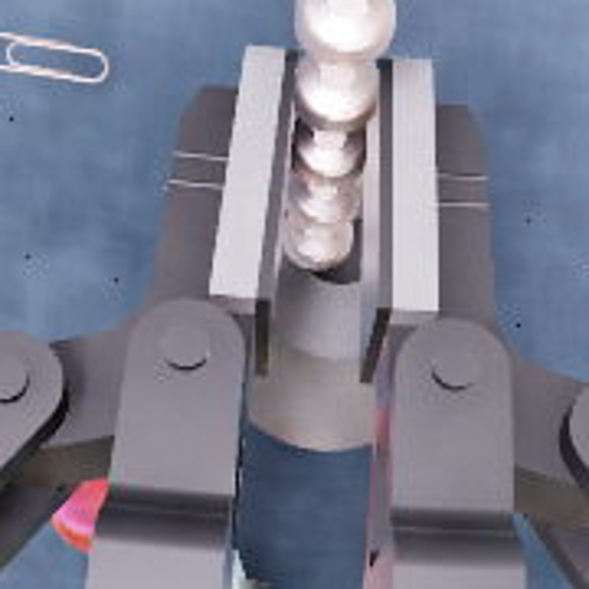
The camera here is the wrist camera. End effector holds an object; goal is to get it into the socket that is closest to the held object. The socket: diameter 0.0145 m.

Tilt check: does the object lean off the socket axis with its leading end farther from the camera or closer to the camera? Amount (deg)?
12 degrees farther

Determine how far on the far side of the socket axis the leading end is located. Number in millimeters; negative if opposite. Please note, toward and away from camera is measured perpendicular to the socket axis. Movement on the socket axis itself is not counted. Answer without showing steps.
-1.7

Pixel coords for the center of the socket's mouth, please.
(340, 248)

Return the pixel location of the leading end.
(316, 240)

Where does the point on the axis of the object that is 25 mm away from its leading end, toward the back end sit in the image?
(324, 174)

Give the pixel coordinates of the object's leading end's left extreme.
(282, 235)

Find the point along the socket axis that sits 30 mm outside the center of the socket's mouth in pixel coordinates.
(355, 137)

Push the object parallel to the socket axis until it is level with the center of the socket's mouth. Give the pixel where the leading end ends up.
(315, 253)
